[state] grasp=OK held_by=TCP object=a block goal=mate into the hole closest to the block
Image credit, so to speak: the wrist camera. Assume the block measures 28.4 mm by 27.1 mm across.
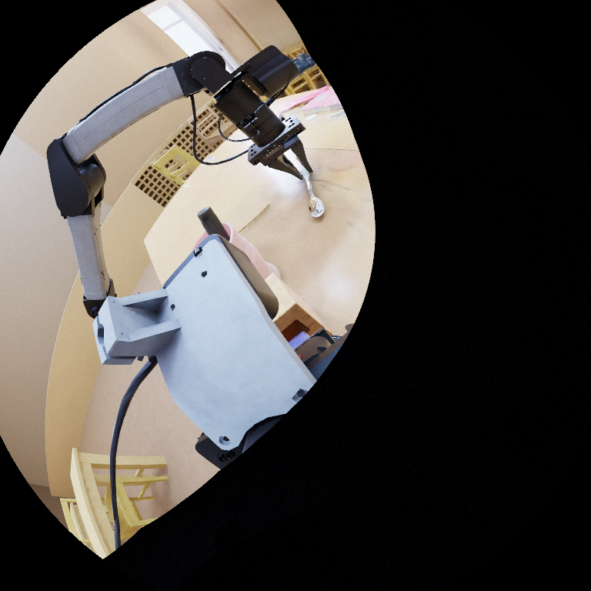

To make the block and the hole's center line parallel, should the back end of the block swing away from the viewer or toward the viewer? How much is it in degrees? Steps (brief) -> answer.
Leading end at (296, 343)
10 mm back along its center line: (301, 353)
If it were straight, that would be at (301, 352)
The difference has a component of 0.4 px away from the viewer
At about 0.48 px/mm, that's 0.4 / 0.48 = 0.8 mm
Its back end leans asin(0.8 / 10) = 5° that way, so its leading end points toward the viewer
Answer: 5° toward
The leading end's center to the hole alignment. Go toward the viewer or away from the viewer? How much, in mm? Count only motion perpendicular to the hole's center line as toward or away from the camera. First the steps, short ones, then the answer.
Leading end at (296, 343), hole at (291, 335)
Gap along the axis ≈ 6.4 mm
Pushed straight in, it lands at (292, 338)
Its miss has a component of 3.1 px away from the viewer
Scale that way ≈ 0.56 px/mm
Offset = 3.1 / 0.56 = 5.5 mm
Answer: 5.5 mm toward
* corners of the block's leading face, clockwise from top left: (276, 349), (302, 330), (313, 338), (290, 355)
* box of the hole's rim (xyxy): [270, 318, 310, 349]
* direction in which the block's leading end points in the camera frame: [-0.49, -0.68, 0.54]
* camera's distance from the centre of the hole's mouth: 19.4 cm
